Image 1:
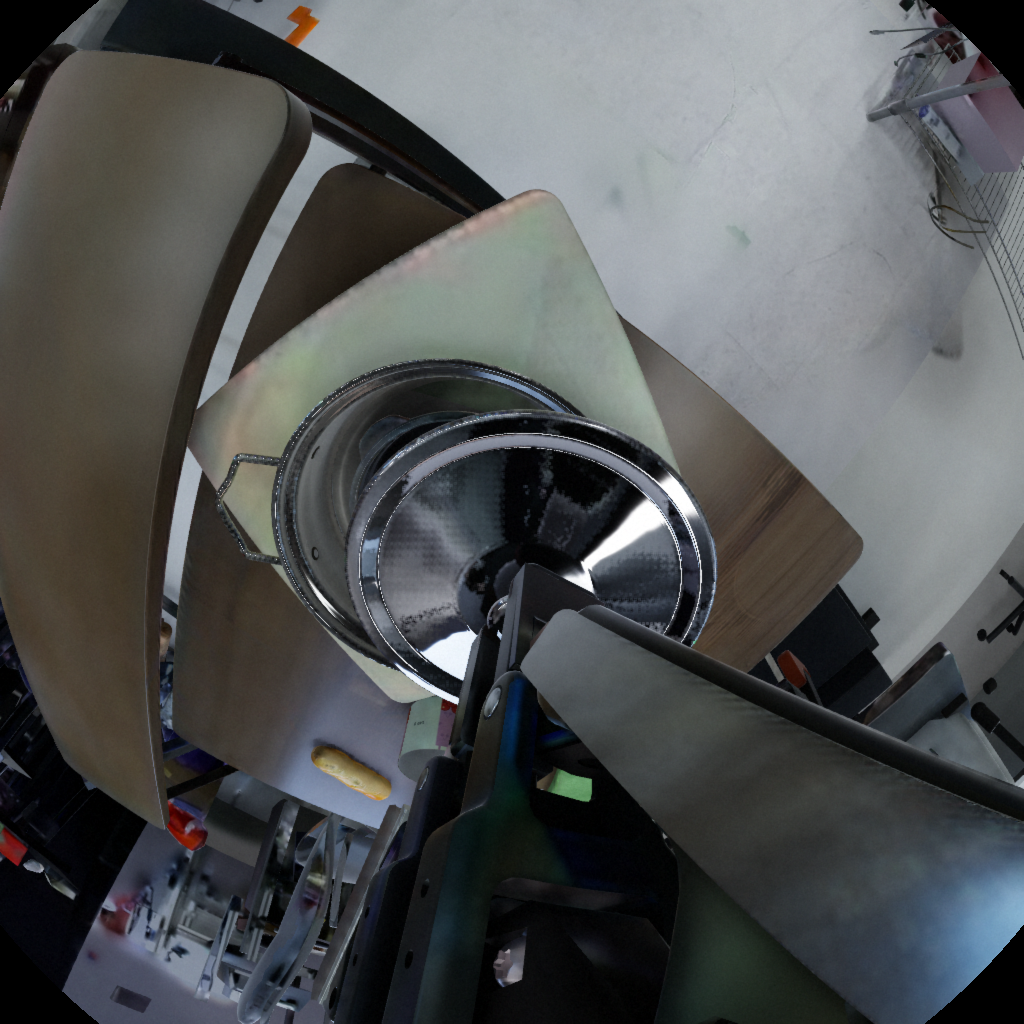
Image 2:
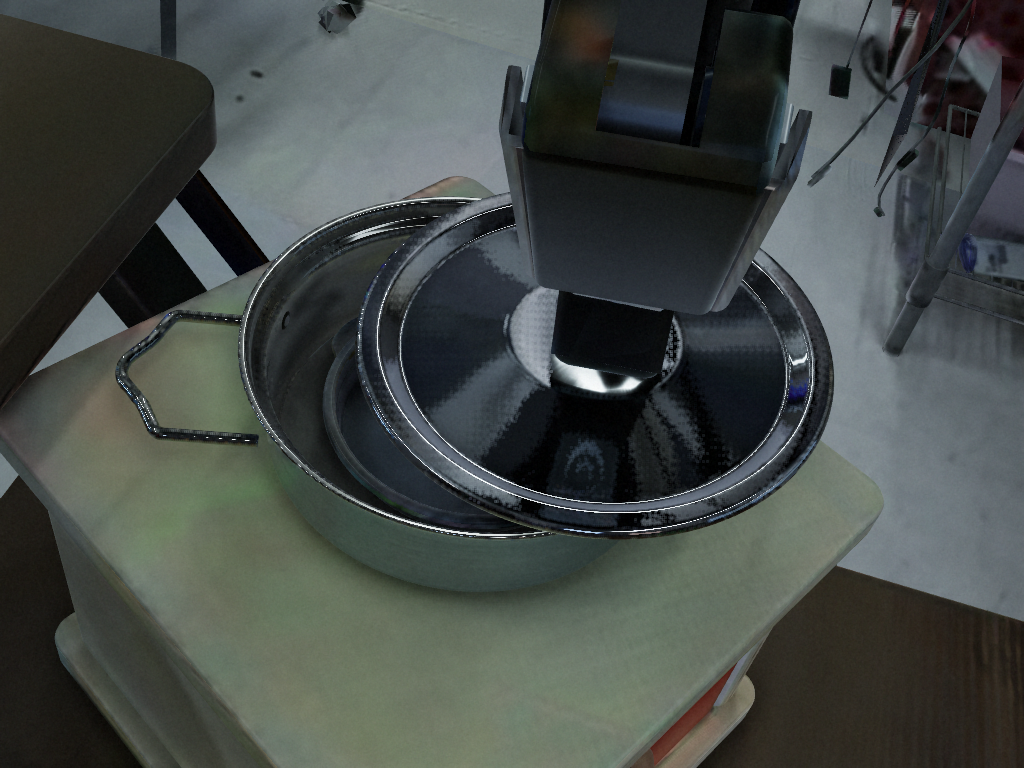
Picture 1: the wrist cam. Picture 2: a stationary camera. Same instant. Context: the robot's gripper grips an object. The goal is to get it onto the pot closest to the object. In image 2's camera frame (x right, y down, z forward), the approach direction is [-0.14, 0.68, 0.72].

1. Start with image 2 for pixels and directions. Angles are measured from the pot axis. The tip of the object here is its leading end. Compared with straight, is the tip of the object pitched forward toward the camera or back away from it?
The tip is pitched back away from the camera.

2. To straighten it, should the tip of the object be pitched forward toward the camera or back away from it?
The tip should be pitched forward toward the camera.

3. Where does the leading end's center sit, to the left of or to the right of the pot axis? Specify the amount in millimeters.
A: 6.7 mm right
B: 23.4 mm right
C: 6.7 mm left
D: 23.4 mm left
B

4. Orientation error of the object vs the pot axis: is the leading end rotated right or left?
right

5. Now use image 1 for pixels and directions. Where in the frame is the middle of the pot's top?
(445, 553)

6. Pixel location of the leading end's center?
(527, 595)

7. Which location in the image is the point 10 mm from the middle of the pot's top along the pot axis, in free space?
(440, 575)

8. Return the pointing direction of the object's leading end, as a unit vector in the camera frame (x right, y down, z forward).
[0.09, -0.45, 0.89]

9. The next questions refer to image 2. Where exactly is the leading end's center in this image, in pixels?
(593, 346)

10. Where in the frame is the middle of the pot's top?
(480, 343)

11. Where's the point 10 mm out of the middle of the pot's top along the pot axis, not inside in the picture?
(486, 309)

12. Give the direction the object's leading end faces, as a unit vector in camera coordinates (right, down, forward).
[-0.06, 0.67, 0.74]

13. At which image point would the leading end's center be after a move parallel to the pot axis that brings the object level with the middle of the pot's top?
(589, 363)

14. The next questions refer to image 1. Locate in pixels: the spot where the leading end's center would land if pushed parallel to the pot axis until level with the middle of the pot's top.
(527, 584)
